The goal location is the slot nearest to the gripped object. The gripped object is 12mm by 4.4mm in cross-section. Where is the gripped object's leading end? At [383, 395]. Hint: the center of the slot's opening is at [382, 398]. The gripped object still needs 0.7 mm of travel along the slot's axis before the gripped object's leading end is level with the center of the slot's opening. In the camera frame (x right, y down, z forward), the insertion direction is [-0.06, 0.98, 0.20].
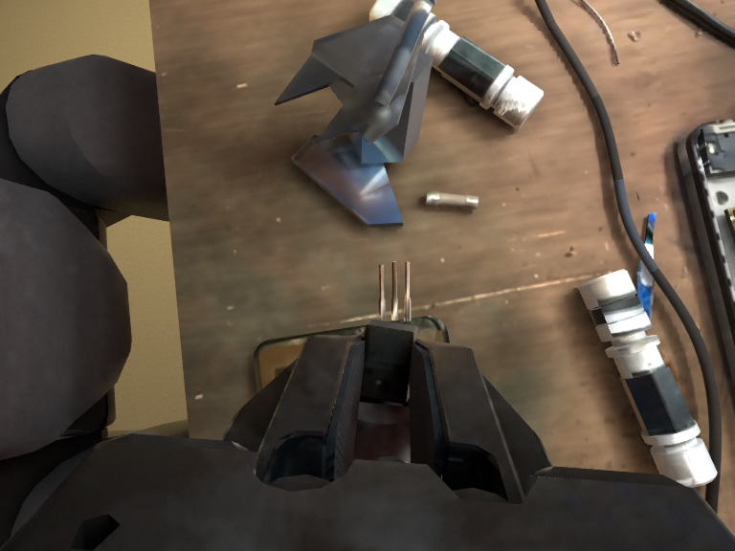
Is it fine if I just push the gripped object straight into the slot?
No. Twist the gripped object 13 deg counterclockwise, as seen from its rear end. Then guide it straight in.
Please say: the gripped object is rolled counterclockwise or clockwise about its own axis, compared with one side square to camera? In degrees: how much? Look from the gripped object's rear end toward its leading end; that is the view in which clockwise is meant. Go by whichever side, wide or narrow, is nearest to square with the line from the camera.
13 deg clockwise
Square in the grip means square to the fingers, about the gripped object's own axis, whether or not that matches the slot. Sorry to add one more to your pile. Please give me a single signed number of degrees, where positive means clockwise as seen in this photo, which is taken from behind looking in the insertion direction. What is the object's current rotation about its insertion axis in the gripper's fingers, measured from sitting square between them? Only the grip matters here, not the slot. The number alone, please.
14
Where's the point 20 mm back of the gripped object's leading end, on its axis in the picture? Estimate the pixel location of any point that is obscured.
[390, 312]
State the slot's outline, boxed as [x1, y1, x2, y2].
[353, 391, 409, 406]
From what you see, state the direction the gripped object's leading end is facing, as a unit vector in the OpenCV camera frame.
[-0.07, 0.98, 0.20]
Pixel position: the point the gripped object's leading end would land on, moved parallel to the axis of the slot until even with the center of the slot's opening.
[383, 398]
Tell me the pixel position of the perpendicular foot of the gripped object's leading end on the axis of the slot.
[382, 396]
